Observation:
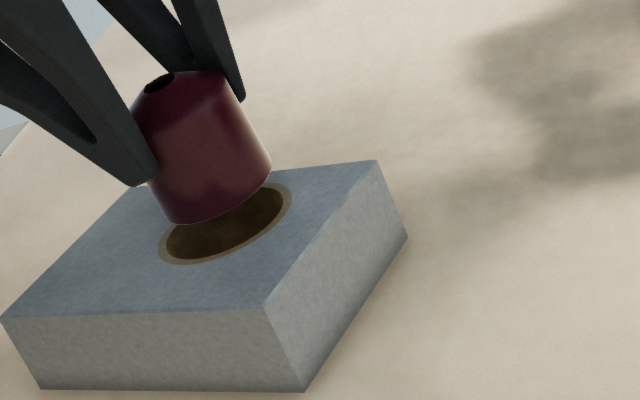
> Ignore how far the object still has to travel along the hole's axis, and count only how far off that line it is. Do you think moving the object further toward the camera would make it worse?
No

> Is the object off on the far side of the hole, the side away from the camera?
Yes

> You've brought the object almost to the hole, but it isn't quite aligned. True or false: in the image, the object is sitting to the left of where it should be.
False

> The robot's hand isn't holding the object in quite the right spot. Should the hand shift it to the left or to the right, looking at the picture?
It should shift it to the left.

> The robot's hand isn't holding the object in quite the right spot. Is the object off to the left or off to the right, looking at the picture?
It's off to the right.

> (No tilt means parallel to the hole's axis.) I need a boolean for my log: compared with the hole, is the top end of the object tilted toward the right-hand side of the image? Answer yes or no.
no

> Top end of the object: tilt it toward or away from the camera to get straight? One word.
away

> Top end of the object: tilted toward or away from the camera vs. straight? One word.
toward

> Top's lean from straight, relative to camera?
2° toward the camera.
